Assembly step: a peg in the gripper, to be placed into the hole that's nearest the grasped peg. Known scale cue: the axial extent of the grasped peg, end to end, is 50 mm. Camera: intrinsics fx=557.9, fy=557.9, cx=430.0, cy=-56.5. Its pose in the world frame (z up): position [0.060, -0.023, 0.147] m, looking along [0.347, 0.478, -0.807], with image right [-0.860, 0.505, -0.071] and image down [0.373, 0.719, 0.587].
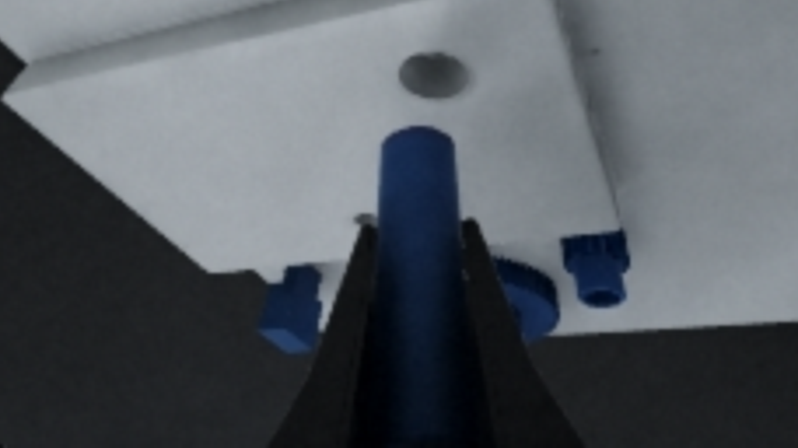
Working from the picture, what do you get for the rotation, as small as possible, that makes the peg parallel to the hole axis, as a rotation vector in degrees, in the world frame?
[2, 6, 0]
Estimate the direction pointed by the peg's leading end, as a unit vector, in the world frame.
[0.11, -0.04, -0.99]
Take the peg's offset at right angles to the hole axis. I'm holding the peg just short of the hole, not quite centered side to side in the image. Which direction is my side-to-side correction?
Rightward.
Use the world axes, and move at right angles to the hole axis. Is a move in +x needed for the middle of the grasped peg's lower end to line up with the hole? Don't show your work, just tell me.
No
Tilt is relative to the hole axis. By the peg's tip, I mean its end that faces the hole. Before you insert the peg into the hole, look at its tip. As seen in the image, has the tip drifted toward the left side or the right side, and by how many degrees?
The left side, 6.5 degrees
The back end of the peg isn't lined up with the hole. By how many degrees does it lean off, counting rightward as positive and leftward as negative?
+6.5°
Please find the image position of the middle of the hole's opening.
[433, 76]
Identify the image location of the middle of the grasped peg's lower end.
[417, 147]
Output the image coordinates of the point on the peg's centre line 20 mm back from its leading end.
[420, 242]
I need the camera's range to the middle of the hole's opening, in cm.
13.9 cm
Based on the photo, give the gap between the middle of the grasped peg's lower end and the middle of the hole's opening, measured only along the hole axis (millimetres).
19.7 mm
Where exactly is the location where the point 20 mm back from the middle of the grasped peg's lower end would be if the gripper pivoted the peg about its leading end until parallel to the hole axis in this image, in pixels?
[408, 243]
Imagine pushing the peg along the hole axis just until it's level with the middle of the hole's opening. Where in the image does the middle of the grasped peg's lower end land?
[424, 76]
